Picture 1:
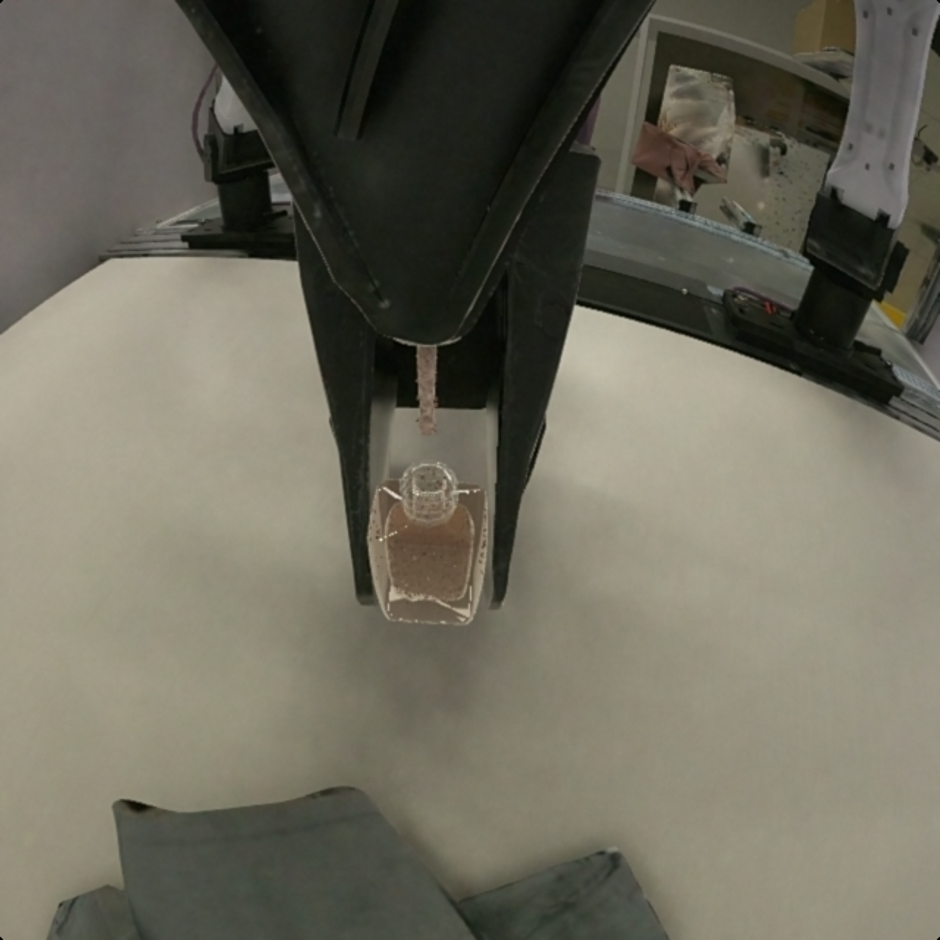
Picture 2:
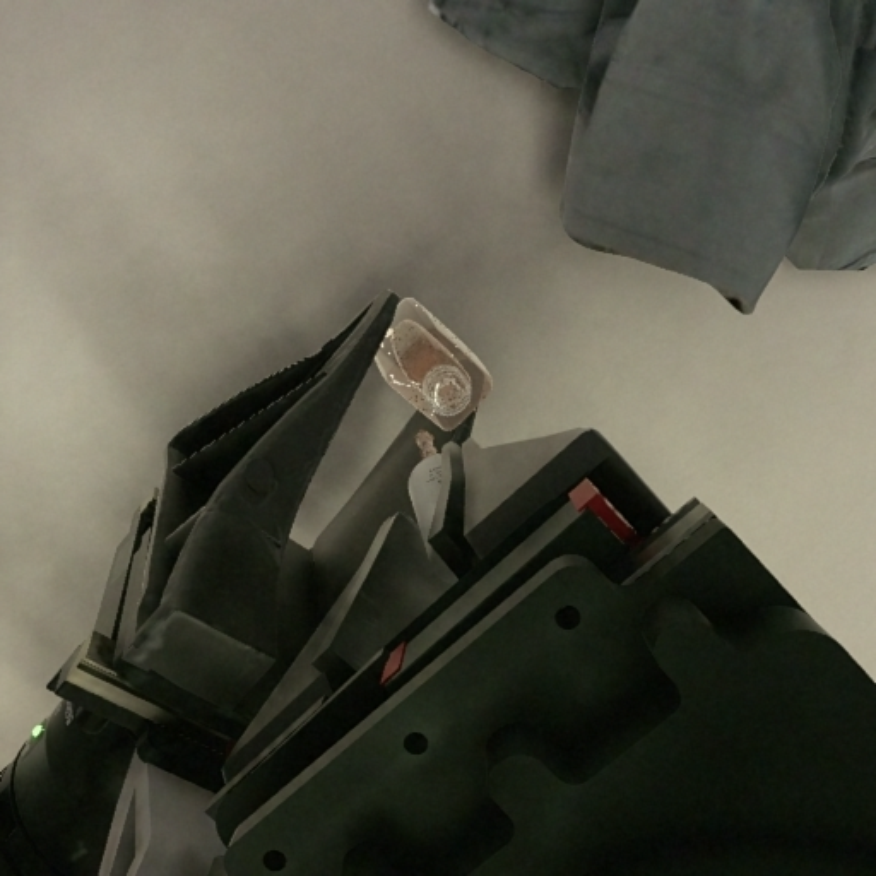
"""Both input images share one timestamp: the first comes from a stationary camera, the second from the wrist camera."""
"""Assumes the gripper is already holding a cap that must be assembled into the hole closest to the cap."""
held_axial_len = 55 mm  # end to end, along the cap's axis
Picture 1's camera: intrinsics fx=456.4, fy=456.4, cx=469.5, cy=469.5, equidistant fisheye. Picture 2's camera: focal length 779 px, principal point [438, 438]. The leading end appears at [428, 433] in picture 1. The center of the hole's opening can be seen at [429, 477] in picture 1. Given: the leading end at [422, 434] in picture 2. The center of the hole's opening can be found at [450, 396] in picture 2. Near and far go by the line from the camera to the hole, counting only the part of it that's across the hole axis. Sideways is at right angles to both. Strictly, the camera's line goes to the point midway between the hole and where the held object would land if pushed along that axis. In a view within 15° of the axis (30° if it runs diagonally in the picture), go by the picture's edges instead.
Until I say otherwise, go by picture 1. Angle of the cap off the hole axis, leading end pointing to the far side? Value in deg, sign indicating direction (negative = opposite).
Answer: -3.5
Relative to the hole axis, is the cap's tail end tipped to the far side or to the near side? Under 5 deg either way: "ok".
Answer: ok
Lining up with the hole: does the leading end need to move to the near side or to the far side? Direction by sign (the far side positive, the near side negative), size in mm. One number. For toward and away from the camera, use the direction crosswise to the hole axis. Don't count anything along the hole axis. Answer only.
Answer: -11.9
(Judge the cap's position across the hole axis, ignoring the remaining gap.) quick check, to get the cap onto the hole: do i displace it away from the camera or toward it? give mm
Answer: toward the camera, 11.9 mm
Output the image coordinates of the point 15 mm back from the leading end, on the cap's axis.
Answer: [428, 374]
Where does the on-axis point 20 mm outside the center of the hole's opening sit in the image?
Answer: [427, 398]
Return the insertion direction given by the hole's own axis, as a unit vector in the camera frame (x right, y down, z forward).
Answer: [-0.05, 0.68, 0.73]
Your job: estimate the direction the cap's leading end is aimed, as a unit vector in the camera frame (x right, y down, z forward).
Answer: [-0.06, 0.72, 0.69]
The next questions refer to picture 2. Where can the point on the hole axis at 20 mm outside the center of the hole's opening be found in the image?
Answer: [470, 425]
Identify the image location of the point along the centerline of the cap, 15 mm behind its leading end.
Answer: [432, 461]
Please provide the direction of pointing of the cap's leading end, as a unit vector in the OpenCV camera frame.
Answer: [-0.17, -0.43, 0.89]
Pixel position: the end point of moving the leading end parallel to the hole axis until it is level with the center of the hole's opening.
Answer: [421, 432]
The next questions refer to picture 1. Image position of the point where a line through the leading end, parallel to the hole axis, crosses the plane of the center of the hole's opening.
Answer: [428, 437]
